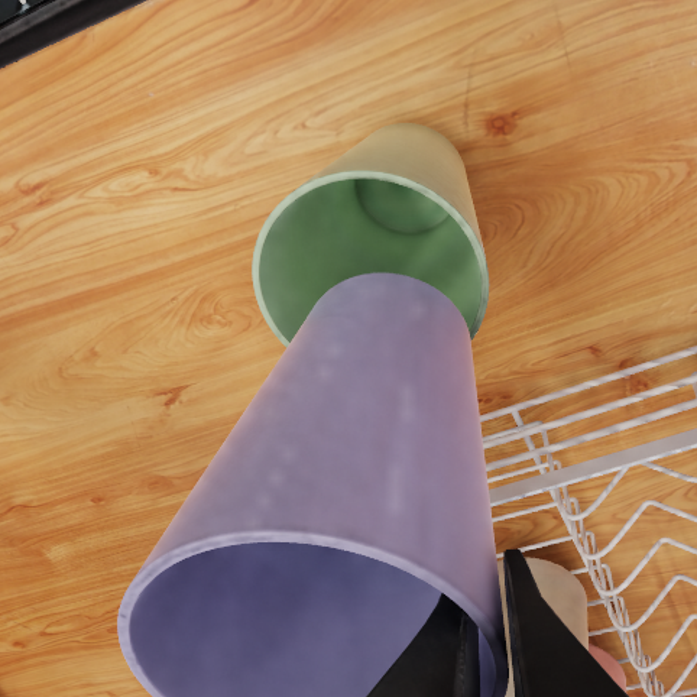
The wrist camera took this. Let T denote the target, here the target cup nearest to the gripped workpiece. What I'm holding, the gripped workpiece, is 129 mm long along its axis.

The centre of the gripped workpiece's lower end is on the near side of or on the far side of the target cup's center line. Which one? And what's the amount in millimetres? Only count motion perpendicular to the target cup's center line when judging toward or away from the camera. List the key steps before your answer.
Leading end at (389, 341), target cup at (369, 286)
Gap along the axis ≈ 7.9 mm
Pushed straight in, it lands at (391, 331)
Its miss has a component of 36.4 px to the far side
Scale that way ≈ 2.34 px/mm
Offset = 36.4 / 2.34 = 15.6 mm
So: far side, 15.6 mm
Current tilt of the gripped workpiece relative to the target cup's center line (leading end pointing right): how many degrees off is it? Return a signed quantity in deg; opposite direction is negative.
-1
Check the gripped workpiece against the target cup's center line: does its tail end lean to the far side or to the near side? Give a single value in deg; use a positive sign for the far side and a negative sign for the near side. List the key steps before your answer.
If it were straight, the gripped workpiece would be seen about 31° from end-on
It's seen about 36° from end-on
Its tail end leans 36 - 31 = 5° to the far side, so its leading end points to the near side
So: 5
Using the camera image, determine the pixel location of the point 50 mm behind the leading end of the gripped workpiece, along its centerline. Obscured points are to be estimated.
(368, 432)
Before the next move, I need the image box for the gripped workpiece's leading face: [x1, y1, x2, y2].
[309, 270, 470, 404]
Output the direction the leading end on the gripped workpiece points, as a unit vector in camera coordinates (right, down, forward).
[0.07, -0.53, 0.84]
